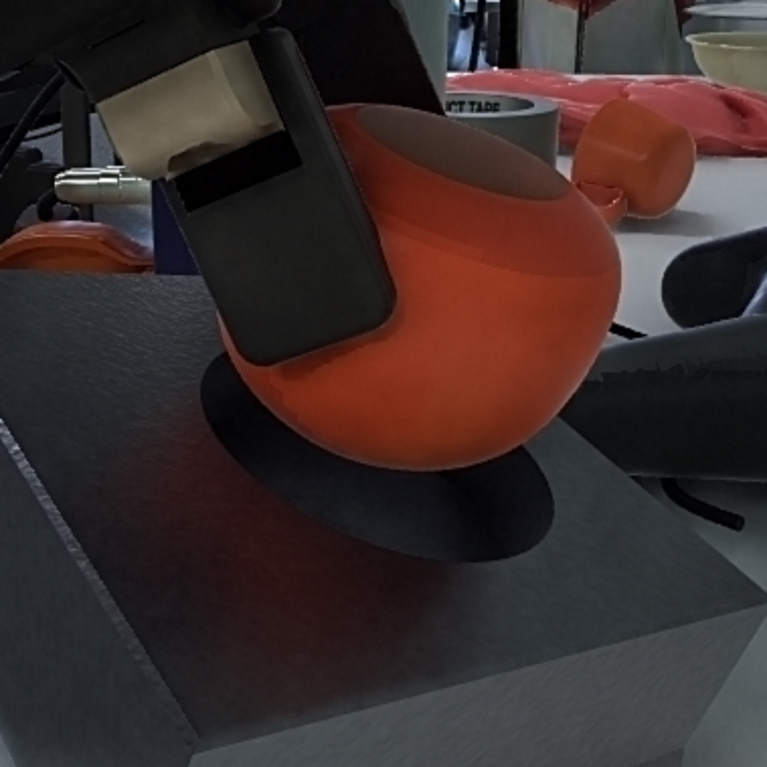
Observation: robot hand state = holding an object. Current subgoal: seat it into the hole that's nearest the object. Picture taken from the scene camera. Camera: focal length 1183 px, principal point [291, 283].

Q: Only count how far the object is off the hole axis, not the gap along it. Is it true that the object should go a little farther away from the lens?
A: No
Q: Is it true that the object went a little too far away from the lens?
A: Yes
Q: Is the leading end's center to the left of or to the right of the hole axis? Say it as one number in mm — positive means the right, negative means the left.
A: -4.5
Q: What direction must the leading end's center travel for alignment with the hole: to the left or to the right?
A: Right
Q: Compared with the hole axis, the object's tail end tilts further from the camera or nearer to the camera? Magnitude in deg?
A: Nearer, 1°
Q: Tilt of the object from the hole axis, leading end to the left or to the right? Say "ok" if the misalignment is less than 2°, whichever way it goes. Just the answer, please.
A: ok
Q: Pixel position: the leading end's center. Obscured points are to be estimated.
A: [357, 410]
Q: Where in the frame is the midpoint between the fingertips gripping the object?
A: [385, 288]
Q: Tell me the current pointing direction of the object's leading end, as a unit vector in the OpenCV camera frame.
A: [-0.30, 0.87, 0.39]
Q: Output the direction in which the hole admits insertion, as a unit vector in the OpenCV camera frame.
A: [-0.33, 0.87, 0.38]
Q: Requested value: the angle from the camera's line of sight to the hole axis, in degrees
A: 63°
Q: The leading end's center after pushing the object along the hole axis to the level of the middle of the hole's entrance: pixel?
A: [356, 413]
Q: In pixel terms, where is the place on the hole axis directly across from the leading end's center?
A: [380, 433]
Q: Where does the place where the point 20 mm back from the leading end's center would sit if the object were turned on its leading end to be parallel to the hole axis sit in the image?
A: [405, 297]
